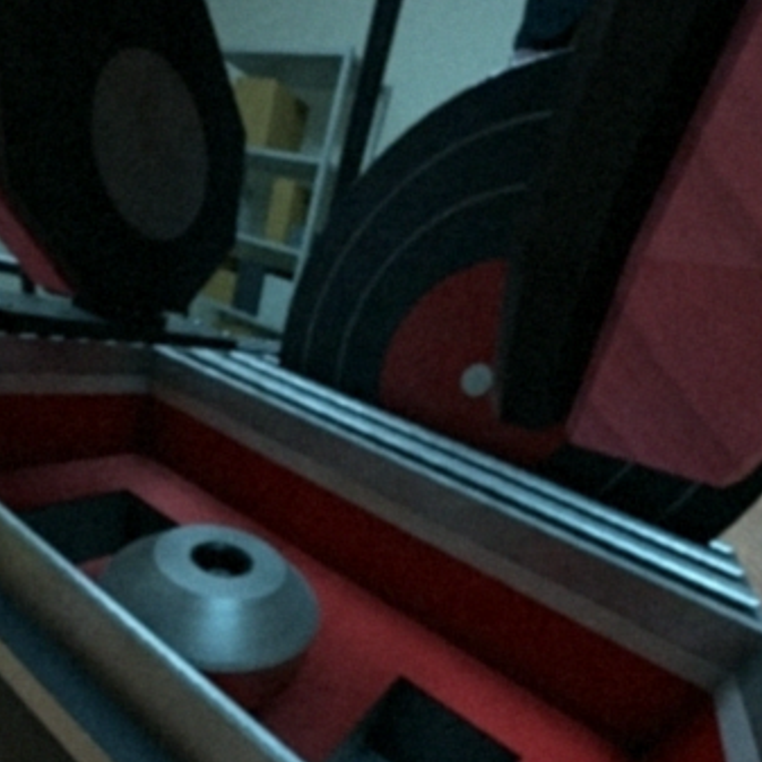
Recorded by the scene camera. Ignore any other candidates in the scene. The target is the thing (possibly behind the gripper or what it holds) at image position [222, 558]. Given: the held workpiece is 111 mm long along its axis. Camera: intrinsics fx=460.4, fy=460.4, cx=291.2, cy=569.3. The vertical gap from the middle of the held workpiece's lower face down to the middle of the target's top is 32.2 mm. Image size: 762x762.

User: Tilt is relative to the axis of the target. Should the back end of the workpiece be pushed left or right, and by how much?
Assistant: Right, 4°
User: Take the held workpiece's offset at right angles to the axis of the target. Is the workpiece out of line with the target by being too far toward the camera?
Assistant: No
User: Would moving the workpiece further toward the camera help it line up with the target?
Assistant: Yes
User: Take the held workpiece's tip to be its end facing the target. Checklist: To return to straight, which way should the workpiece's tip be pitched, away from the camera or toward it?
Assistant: The tip should be pitched 2° away from the camera.
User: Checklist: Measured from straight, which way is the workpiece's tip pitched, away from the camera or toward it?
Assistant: The tip is pitched 2° toward the camera.
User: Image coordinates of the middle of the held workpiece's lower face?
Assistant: (290, 351)
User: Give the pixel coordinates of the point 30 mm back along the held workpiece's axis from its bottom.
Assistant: (337, 74)
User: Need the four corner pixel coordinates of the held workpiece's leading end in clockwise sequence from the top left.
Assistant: (25, 283), (124, 298), (712, 460), (737, 494)
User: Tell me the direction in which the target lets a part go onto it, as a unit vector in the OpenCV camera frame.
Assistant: [-0.25, 0.81, 0.52]
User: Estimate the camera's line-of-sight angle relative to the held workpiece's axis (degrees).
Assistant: 85 degrees
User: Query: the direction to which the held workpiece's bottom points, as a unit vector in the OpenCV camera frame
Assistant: [-0.19, 0.85, 0.50]
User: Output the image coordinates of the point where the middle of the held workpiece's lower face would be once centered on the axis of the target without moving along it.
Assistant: (265, 355)
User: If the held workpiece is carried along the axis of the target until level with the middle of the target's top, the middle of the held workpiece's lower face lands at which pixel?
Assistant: (246, 535)
